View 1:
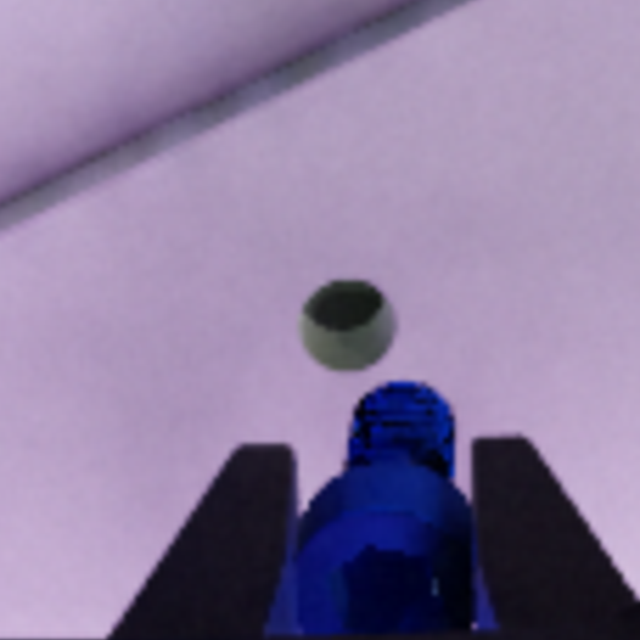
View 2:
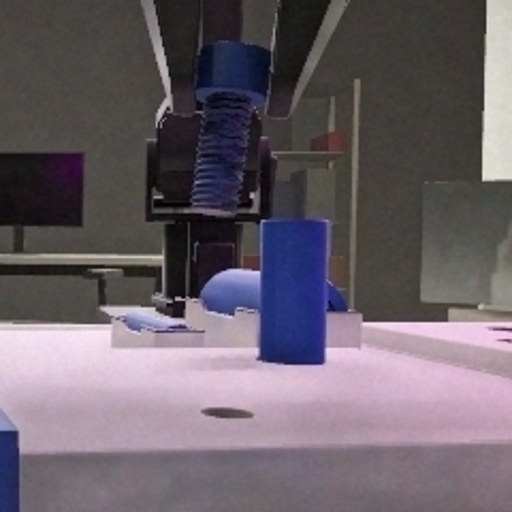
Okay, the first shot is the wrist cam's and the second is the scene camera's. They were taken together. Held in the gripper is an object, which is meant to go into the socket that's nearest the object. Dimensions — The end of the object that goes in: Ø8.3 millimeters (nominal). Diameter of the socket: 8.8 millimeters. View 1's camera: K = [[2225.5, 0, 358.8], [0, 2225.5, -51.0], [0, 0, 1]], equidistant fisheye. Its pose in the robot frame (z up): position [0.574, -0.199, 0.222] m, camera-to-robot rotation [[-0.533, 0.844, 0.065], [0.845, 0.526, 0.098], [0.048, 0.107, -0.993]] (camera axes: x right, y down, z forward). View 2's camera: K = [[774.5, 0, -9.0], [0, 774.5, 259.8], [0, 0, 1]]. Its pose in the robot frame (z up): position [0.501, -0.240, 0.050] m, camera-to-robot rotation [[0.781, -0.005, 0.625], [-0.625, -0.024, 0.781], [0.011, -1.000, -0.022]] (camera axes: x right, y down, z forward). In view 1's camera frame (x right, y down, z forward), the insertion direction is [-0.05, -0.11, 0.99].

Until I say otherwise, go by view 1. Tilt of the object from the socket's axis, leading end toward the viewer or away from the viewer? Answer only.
toward
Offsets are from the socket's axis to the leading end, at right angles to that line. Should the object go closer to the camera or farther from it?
Farther
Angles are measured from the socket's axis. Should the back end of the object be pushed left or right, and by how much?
Right, 8°
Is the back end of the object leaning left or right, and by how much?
Left, 8°
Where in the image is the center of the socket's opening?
(347, 325)
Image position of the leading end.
(403, 425)
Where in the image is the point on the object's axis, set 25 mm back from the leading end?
(382, 576)
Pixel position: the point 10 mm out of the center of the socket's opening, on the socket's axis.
(352, 356)
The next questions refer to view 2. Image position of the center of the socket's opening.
(227, 412)
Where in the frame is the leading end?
(213, 212)
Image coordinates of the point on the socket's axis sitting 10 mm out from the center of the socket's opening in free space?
(228, 355)
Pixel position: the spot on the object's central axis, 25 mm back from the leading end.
(234, 71)
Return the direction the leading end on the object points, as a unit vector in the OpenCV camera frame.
[-0.16, 0.99, -0.04]
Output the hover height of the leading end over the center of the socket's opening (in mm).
35.2 mm
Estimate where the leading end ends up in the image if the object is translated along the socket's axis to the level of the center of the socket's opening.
(210, 413)
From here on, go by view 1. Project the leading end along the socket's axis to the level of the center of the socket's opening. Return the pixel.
(378, 307)
